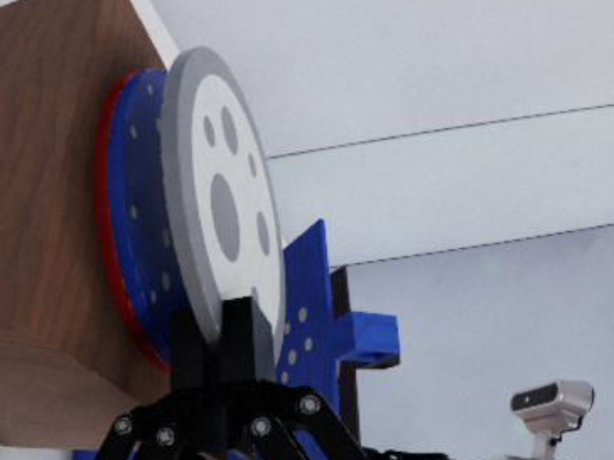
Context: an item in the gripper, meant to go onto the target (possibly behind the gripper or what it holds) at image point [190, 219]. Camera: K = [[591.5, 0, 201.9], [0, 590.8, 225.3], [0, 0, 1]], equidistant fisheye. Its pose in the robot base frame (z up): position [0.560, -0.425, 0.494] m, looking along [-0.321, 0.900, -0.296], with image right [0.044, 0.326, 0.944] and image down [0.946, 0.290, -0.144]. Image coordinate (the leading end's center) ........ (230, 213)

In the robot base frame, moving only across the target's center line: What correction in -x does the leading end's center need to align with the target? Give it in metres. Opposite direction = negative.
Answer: 0.0042

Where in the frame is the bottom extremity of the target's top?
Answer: (213, 367)

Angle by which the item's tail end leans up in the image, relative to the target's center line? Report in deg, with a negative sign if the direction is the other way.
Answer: 1

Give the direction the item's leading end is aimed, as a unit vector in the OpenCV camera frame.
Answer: [-0.93, 0.17, 0.32]

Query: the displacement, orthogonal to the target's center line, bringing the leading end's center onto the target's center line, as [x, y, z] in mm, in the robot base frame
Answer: [-4.2, 10.5, 0.0]

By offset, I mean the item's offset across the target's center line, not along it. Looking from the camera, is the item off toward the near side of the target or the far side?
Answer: Near side

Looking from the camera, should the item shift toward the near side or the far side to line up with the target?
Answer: Far side

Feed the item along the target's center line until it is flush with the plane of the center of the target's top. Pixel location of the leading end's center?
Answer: (177, 221)

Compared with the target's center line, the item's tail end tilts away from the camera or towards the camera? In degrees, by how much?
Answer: towards, 1°

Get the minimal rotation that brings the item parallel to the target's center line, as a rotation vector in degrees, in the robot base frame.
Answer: [-2, 1, 0]

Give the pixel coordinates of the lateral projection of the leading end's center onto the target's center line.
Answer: (239, 211)

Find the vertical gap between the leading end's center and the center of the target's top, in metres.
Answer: 0.0155 m
